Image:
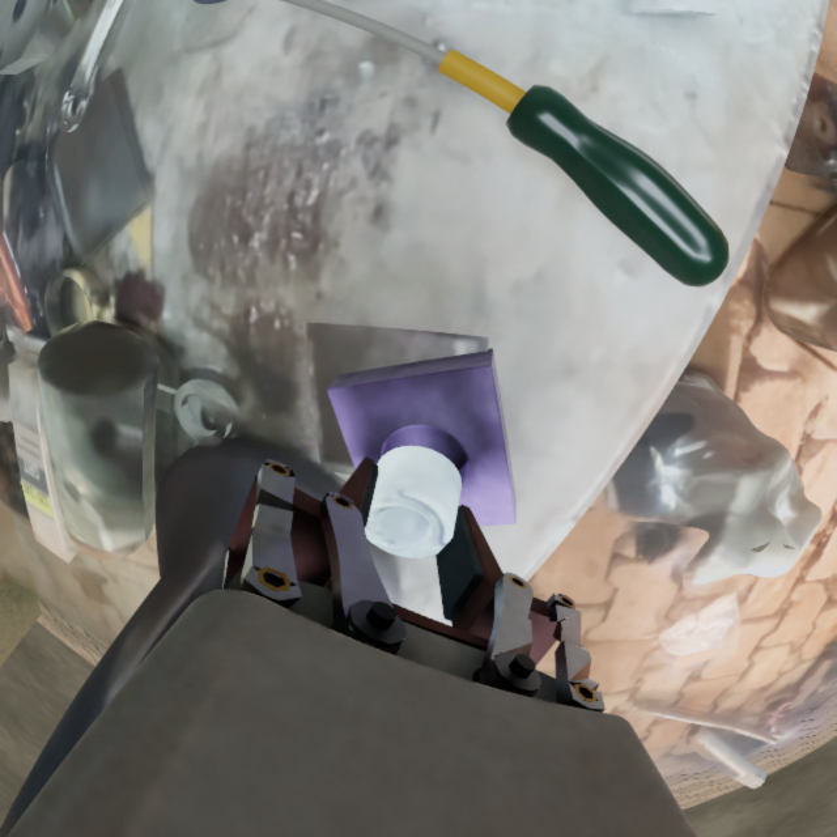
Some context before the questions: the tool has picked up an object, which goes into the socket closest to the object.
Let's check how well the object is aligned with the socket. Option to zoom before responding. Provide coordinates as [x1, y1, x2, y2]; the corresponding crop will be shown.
[320, 420, 490, 590]
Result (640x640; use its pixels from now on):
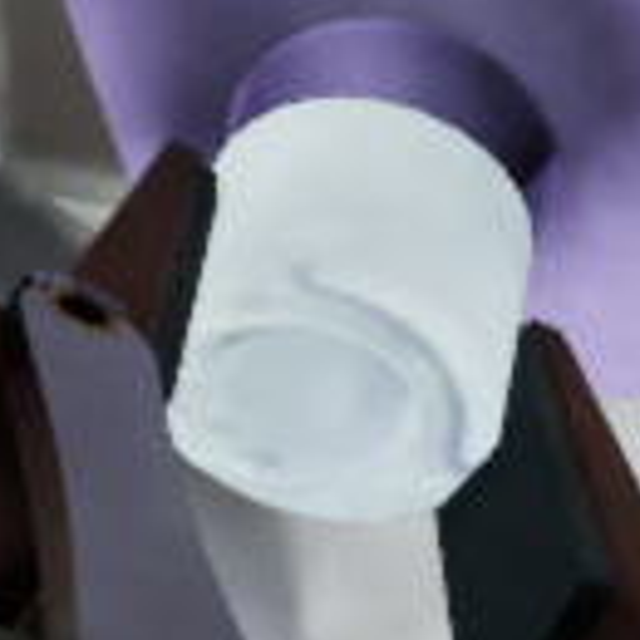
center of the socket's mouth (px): x=389, y=164
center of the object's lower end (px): x=367, y=230
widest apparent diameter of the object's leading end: 330 px
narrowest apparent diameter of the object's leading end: 239 px
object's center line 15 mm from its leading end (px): x=340, y=321
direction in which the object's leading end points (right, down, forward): [0.19, -0.54, 0.82]
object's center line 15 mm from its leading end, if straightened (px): x=341, y=314
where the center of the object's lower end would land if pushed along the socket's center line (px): x=386, y=167
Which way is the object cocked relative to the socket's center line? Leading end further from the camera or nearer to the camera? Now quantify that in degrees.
nearer, 4.5 deg
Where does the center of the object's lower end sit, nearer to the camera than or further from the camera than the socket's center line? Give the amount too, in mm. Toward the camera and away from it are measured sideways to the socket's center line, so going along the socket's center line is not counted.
further, 1 mm
